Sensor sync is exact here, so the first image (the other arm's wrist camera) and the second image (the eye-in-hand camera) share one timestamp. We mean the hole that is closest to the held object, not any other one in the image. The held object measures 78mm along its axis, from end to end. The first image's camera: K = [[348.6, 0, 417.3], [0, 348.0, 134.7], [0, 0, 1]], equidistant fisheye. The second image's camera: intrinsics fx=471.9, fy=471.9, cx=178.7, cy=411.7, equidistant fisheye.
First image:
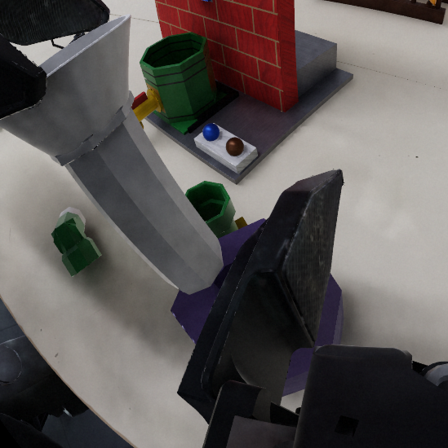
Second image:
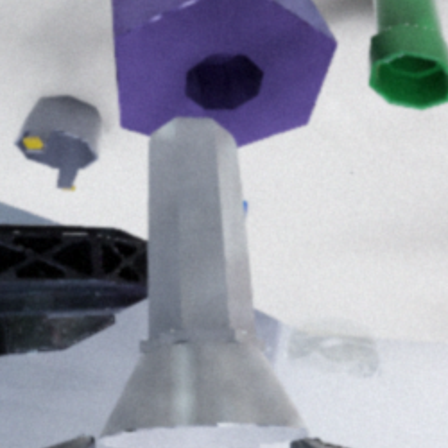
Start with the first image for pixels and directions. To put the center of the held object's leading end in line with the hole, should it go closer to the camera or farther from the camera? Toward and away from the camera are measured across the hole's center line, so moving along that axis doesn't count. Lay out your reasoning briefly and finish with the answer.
The first image: leading end at [197, 266], hole at [236, 281]
The second image: leading end at [190, 143], hole at [224, 83]
Let g be the gap along the axis, d the offset away from the first image's camera, and s the offset downward in the first image
s ≈ 7.5 mm
In the first image it looks 12.6 mm out along the axis: 0.74 g + 0.68 d - 0.02 s = 12.6
In the second image it looks -12.7 mm across the axis (right is positive): 0.99 d - 0.17 s = -12.7
Solving: g = 27.8 mm, d = -11.5 mm
Answer: farther
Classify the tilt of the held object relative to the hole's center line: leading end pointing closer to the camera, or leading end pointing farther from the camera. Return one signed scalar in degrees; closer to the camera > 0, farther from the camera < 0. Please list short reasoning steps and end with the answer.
If it were straight, the held object would be seen about 53° from end-on
It's seen about 48° from end-on
Its tail end leans 53 - 48 = 5° closer to the camera, so its leading end points farther from the camera
Answer: -5
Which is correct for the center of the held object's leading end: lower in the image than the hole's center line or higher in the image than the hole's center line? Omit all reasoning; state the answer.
lower
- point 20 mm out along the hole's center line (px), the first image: [211, 252]
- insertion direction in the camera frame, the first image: [0.17, 0.81, 0.56]
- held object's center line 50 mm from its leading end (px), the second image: [199, 313]
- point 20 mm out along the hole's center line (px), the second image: [235, 125]
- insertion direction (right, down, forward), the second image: [-0.11, -0.98, 0.19]
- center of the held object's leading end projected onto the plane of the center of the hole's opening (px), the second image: [179, 80]
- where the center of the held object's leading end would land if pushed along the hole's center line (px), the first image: [238, 308]
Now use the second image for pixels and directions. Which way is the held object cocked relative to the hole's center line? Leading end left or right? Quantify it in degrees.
right, 5°
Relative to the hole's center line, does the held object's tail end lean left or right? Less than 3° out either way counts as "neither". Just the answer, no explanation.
left
